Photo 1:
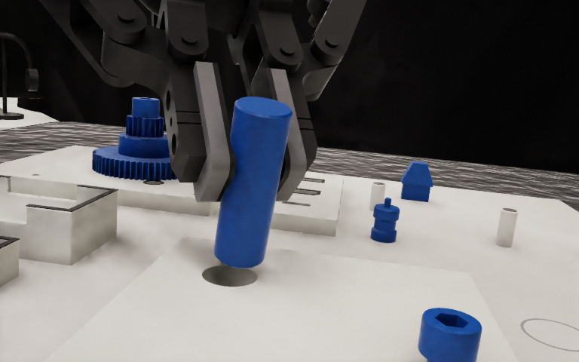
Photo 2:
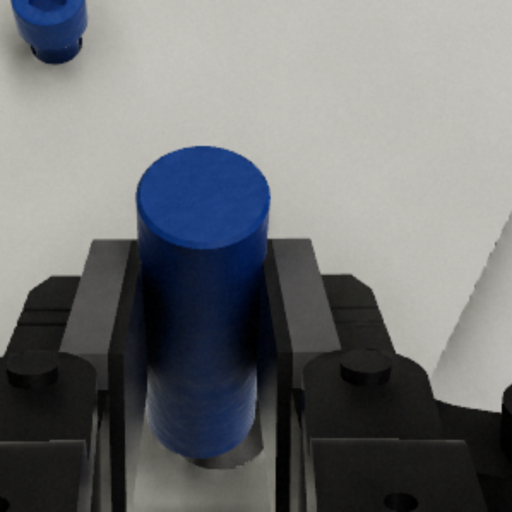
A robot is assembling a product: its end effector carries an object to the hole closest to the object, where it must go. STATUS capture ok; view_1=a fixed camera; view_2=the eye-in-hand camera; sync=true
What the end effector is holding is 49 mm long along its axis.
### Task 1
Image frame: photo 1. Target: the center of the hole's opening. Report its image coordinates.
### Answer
(230, 274)

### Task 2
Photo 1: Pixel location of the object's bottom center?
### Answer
(239, 254)

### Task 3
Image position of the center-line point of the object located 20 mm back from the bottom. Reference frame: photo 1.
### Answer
(248, 197)

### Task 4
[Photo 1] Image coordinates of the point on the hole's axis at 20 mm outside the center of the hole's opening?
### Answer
(234, 212)

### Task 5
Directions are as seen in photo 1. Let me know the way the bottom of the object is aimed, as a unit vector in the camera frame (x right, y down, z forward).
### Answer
[-0.18, 0.89, 0.42]

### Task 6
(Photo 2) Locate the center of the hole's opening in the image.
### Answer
(219, 412)

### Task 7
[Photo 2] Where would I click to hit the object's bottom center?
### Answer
(200, 410)

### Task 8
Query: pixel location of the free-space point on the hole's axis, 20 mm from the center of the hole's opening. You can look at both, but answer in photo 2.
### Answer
(221, 370)

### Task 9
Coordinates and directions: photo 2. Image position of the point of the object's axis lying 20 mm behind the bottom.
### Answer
(201, 331)

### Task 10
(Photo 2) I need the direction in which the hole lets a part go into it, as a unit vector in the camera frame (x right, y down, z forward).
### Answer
[-0.02, 0.50, 0.86]

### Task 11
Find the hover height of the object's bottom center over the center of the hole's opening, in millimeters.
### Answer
6

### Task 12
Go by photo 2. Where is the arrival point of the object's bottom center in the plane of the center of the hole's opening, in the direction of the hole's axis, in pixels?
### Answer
(200, 421)

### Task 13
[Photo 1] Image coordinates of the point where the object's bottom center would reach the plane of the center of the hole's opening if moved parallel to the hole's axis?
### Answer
(237, 272)

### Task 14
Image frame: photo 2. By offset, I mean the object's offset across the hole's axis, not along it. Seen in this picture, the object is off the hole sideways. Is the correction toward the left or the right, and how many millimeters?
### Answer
Toward the right, 3 mm

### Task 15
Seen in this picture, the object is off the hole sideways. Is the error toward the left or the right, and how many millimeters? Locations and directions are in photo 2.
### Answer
Toward the left, 3 mm

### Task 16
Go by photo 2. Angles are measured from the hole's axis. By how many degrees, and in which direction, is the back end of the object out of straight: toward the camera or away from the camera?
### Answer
14.6°, away from the camera

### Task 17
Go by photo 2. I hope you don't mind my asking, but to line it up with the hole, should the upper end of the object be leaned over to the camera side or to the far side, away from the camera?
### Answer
Camera side

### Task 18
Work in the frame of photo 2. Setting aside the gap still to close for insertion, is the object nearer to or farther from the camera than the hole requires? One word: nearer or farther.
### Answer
nearer

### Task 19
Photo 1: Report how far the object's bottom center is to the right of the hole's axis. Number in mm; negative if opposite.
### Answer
2

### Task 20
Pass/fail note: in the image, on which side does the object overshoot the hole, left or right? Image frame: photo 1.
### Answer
Right

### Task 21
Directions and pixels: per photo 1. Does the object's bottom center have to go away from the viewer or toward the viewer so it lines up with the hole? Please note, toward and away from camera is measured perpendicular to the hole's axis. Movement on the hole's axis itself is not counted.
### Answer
Toward

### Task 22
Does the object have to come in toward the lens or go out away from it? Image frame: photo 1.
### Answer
in
